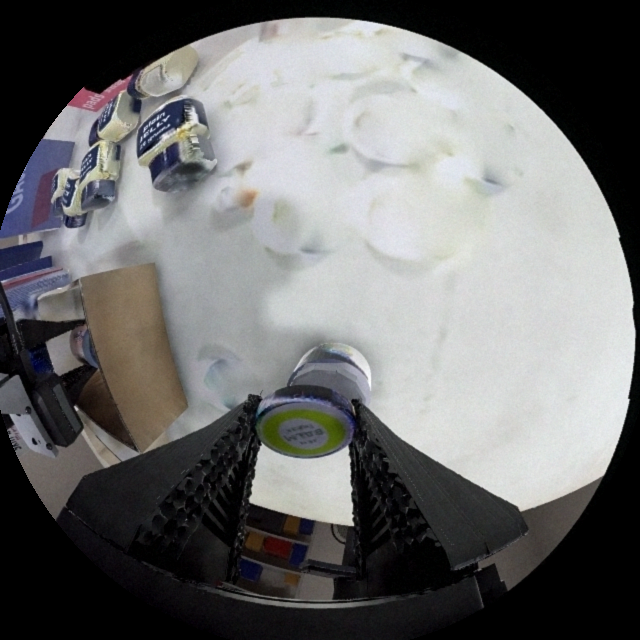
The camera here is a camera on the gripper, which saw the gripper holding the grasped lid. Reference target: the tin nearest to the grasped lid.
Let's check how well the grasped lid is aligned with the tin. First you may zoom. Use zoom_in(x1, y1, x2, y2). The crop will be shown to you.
zoom_in(230, 310, 400, 480)
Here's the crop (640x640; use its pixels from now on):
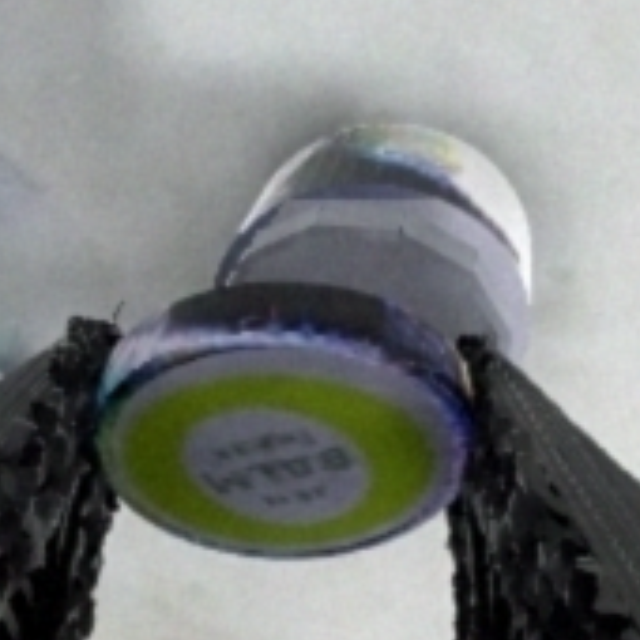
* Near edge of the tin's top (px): [400, 231]
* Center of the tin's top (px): [358, 354]
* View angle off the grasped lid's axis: 50°
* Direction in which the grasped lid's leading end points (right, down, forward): [0.00, -0.42, 0.91]
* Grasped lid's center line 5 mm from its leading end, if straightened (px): [271, 449]

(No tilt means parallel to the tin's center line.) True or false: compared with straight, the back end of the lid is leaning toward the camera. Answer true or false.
false

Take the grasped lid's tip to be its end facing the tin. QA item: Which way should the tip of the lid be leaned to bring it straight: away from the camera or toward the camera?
The tip should be leaned 4° away from the camera.

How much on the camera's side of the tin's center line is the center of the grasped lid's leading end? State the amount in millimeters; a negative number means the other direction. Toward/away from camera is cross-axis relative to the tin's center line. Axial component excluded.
-4
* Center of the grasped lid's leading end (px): [283, 418]

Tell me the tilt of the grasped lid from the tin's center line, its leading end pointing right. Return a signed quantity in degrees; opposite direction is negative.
-12

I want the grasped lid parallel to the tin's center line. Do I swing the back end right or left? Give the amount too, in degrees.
Left, 12°
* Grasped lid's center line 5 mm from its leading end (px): [280, 454]
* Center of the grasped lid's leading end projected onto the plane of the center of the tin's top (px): [304, 361]
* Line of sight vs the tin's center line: 40°

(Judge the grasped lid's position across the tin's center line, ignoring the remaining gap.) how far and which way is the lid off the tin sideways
6 mm left

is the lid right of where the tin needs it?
no
